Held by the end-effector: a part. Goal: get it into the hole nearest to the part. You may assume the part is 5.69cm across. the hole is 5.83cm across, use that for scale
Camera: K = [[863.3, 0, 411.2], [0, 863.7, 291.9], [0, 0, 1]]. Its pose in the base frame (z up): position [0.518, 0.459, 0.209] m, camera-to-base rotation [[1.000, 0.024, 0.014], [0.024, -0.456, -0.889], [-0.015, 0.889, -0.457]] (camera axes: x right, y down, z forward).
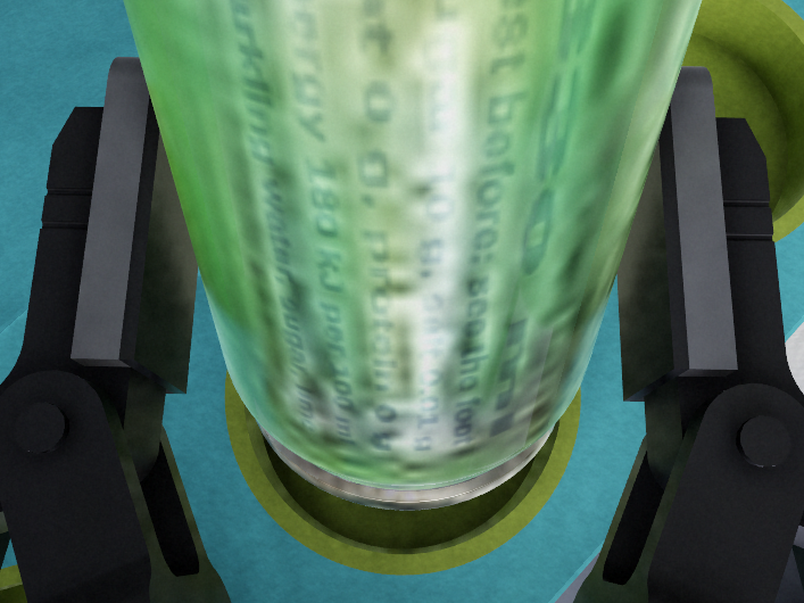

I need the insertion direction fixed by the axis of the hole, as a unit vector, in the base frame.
[0.00, -0.97, -0.23]

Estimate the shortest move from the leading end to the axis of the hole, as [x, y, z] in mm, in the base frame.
[-0.3, -0.6, 2.4]

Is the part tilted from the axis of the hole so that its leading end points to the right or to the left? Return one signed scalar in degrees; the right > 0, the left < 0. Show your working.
Leading end at (406, 362)
50 mm back along its center line: (409, 134)
If it were straight, that would be at (412, 291)
The difference has a component of 2.5 px to the left
At about 8.58 px/mm, that's 2.5 / 8.58 = 0.3 mm
Its rear end leans asin(0.3 / 50) = 0° that way
=> 0

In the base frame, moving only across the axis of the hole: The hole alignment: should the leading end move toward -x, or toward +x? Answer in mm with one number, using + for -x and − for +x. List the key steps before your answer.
Move to the right ≈ -0.3 mm, along [1.00, 0.00, -0.02]
Move toward the bottom of the picture ≈ 2.4 mm, along [0.02, -0.23, 0.97]
x: -0.3 × 1.0 + 2.4 × 0.02 = -0.3 mm
=> 0.3

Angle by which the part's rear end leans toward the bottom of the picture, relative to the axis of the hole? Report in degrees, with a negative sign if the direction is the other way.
-25

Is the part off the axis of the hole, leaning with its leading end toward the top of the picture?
no

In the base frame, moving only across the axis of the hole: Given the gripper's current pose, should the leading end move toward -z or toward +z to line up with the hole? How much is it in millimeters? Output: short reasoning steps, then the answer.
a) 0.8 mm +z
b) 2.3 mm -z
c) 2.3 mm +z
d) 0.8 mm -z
Move to the right ≈ -0.3 mm, along [1.00, 0.00, -0.02]
Move toward the bottom of the picture ≈ 2.4 mm, along [0.02, -0.23, 0.97]
z: -0.3 × -0.02 + 2.4 × 0.97 = 2.3 mm
=> c

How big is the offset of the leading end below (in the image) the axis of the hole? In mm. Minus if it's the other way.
-2.4

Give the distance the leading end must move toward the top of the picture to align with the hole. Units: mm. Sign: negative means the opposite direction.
-2.4
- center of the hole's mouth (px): (403, 388)
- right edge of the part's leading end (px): (564, 362)
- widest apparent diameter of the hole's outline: 318 px
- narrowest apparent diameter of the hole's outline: 316 px
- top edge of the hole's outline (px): (403, 236)
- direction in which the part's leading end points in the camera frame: [-0.01, 0.62, 0.78]
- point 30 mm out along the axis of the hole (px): (405, 362)
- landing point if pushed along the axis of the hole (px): (405, 375)
